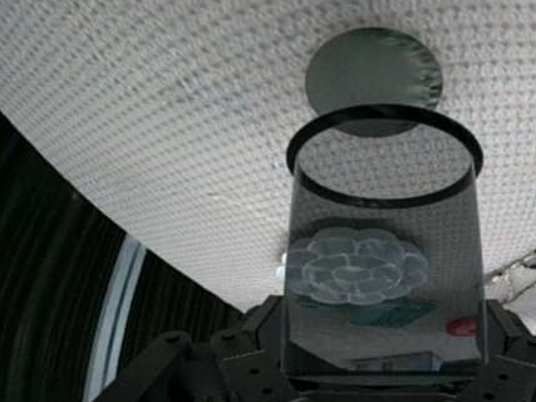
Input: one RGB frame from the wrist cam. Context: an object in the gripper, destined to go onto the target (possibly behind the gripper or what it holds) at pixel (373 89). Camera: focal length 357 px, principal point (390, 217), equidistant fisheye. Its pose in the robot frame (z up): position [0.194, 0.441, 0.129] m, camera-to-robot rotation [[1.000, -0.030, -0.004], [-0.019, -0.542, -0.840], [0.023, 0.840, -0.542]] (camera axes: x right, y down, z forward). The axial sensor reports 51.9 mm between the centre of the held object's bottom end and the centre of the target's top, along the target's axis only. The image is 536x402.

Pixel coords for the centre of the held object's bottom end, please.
(383, 161)
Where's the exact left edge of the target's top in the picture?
(304, 91)
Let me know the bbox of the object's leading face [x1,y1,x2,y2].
[288, 100, 478, 200]
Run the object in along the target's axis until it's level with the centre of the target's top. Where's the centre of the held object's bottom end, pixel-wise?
(382, 93)
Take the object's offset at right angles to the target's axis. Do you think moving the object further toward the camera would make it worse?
No
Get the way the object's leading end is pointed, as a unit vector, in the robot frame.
[0.02, 0.19, -0.98]
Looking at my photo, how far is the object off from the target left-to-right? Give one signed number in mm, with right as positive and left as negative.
+5.1 mm
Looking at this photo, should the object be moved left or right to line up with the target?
It should be moved left.
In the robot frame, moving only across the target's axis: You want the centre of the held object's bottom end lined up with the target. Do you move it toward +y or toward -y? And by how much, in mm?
3.4 mm +y
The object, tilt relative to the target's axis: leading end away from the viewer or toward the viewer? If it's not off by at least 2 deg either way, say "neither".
toward
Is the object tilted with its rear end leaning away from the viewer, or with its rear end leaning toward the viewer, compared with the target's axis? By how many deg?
11 deg away
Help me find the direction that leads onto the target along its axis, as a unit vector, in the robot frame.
[0.00, 0.00, -1.00]
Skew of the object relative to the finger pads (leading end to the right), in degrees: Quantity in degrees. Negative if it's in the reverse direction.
-1
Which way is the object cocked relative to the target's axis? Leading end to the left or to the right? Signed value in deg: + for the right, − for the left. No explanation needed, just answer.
1
